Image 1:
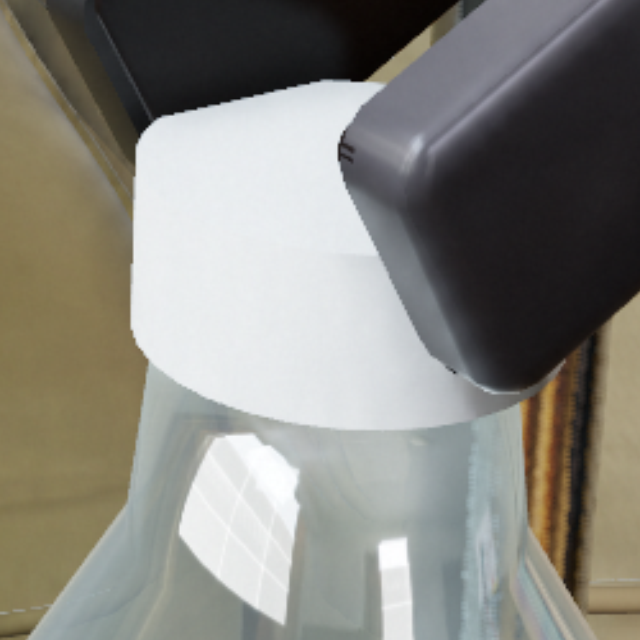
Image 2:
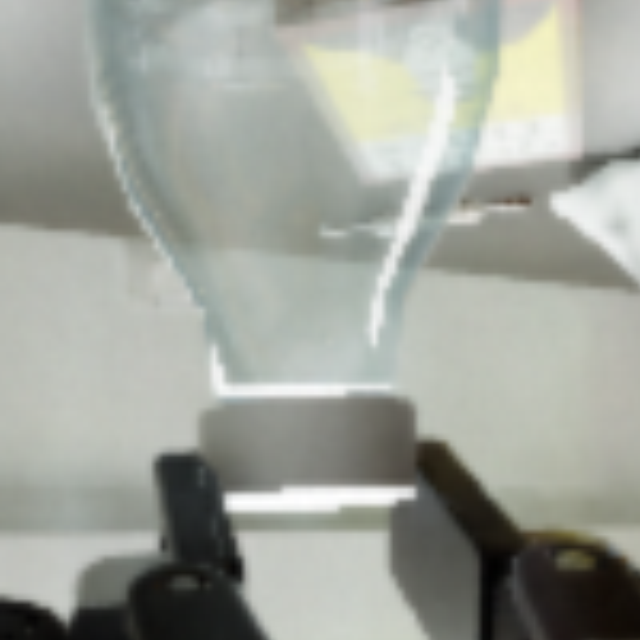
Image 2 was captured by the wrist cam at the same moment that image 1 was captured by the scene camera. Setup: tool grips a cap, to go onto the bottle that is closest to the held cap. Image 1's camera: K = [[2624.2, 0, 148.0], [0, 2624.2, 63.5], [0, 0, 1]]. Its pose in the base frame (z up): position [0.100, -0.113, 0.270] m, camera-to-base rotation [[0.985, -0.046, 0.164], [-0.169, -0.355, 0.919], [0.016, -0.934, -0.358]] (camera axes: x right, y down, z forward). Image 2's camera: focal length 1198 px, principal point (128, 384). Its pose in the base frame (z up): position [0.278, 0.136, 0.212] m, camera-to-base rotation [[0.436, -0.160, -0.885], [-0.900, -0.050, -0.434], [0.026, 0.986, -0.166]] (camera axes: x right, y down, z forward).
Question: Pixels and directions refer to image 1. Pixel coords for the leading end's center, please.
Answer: (348, 324)
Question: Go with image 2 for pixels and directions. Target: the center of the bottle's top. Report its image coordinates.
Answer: (305, 394)
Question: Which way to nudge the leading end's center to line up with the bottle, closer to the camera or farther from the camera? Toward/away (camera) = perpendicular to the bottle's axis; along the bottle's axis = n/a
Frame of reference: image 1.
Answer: closer
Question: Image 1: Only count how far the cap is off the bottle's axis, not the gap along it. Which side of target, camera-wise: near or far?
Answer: Far.
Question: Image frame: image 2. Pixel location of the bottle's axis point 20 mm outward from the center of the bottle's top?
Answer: (313, 538)
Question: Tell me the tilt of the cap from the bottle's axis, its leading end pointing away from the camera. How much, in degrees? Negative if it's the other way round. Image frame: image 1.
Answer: 0
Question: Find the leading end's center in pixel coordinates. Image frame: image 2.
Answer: (304, 412)
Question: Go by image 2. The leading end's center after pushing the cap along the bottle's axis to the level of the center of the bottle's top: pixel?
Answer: (303, 392)
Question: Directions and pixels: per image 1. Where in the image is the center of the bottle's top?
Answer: (333, 371)
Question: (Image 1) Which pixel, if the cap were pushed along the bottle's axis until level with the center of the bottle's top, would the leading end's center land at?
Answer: (346, 362)
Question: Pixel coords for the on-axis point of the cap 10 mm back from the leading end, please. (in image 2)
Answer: (308, 485)
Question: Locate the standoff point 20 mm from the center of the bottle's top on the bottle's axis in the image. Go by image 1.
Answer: (345, 97)
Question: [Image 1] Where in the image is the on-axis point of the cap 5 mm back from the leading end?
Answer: (352, 257)
